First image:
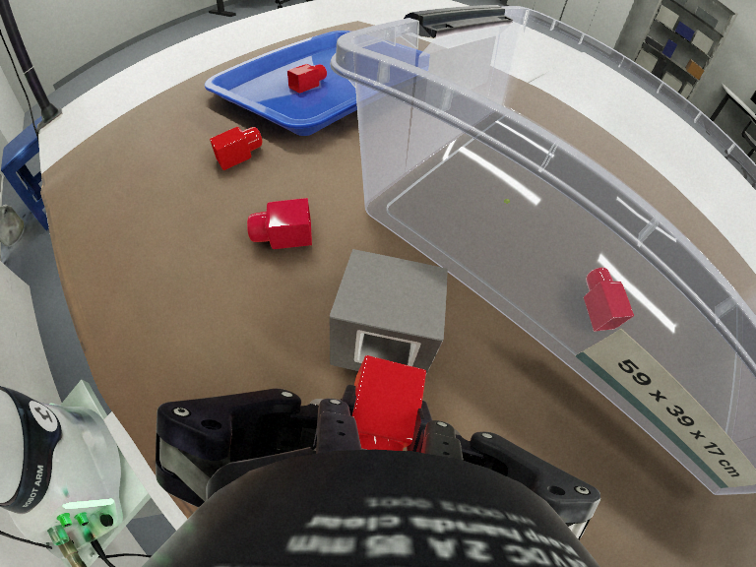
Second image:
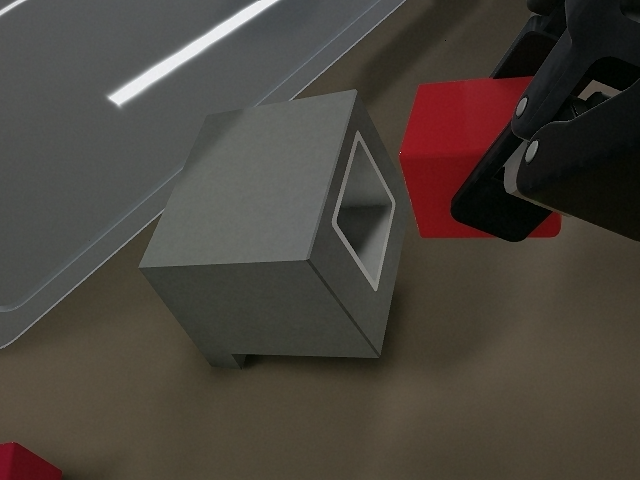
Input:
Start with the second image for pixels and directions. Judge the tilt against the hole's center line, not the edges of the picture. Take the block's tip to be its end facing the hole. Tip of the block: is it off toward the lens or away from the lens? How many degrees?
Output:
Toward the lens, 4°
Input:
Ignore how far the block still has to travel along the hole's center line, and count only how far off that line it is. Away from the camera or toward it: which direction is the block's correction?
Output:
Away from the camera.
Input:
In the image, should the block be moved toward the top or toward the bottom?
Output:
Bottom
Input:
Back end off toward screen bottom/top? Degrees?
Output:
Toward screen bottom, 4°
